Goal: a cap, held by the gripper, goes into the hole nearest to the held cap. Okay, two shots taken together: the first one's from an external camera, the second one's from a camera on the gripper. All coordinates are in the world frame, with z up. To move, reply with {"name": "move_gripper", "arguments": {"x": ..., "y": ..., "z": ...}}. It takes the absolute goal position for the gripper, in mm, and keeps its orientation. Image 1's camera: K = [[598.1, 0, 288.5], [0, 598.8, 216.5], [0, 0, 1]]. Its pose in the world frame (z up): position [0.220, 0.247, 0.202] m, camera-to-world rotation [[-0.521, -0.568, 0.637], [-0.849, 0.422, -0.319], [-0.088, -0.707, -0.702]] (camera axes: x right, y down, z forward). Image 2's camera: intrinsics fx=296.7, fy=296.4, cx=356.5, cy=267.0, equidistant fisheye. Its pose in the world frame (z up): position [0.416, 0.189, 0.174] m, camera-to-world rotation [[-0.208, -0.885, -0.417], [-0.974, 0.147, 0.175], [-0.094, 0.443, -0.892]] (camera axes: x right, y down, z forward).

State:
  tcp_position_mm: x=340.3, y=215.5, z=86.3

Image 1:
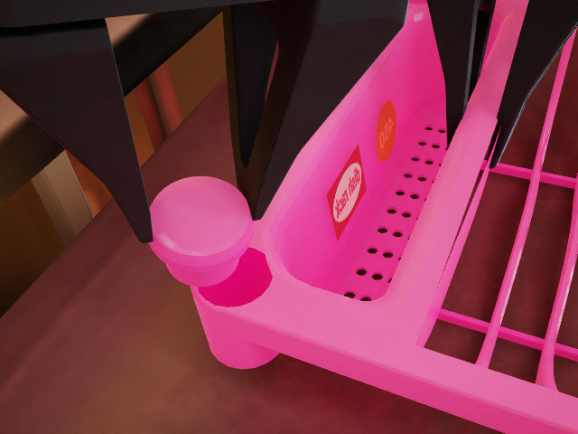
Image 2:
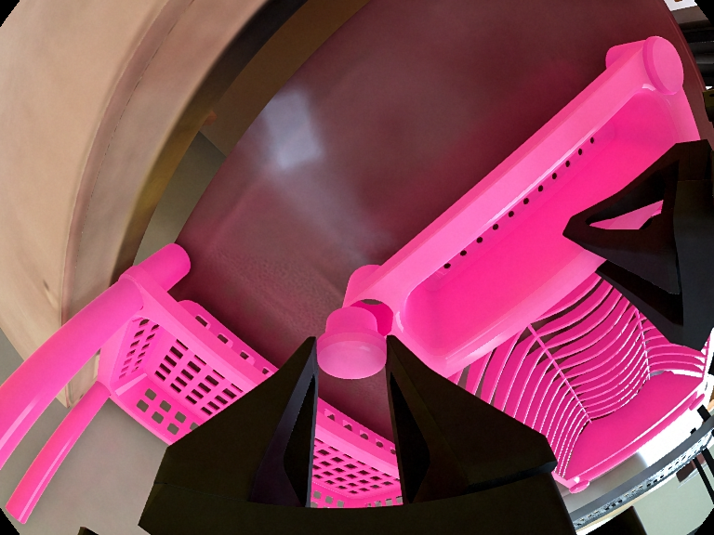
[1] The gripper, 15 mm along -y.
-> {"name": "move_gripper", "arguments": {"x": 340.3, "y": 200.5, "z": 86.3}}

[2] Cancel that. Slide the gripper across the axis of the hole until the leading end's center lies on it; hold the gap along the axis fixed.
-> {"name": "move_gripper", "arguments": {"x": 334.8, "y": 208.9, "z": 86.3}}
